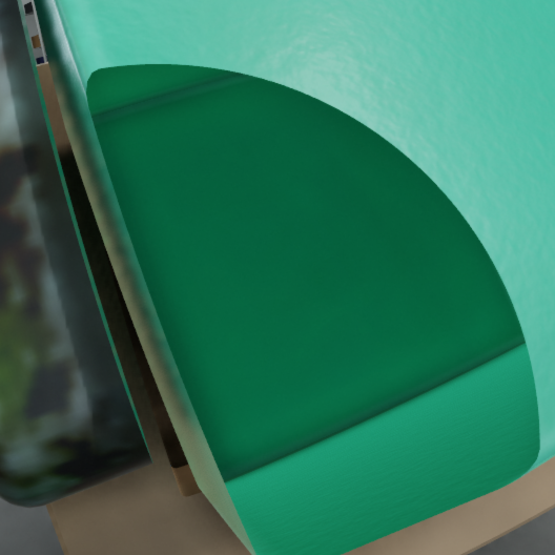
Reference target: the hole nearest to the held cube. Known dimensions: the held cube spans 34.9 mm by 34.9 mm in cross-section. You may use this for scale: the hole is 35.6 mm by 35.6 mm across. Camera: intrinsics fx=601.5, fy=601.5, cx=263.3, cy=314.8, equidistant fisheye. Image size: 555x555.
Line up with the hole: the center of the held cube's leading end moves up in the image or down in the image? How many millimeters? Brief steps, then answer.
Leading end at [308, 230], hole at [303, 261]
Gap along the axis ≈ 4.3 mm
Pushed straight in, it lands at [296, 240]
Its miss has a component of 20.5 px up in the image
Scale that way ≈ 10.11 px/mm
Offset = 20.5 / 10.11 = 2.0 mm
Answer: 2.0 mm down
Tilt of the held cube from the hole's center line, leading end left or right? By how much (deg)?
2° right
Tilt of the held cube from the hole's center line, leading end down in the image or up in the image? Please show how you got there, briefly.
Leading end at [308, 230]
20 mm back along its center line: [386, 120]
If it were straight, that would be at [400, 154]
The difference has a component of 33.9 px up in the image
At about 15.29 px/mm, that's 33.9 / 15.29 = 2.2 mm
Its rear end leans asin(2.2 / 20) = 6° that way, so its leading end points down in the image
Answer: down
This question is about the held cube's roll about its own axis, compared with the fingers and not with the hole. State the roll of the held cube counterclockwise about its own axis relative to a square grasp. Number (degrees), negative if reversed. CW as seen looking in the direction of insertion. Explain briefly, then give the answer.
Across its leading end, its midline runs from [237, 75] to [386, 410]
Square in the fingers, that would run from [242, 74] to [381, 413]
So it's rolled about 2° counterclockwise
Answer: 2
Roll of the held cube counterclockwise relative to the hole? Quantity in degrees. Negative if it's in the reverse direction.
4
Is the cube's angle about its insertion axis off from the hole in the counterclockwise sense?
Yes.
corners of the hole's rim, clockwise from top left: [75, 137], [398, 71], [502, 377], [182, 498]
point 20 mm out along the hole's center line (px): [383, 207]
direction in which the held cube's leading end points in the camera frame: [-0.17, 0.21, 0.96]
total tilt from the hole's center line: 7°
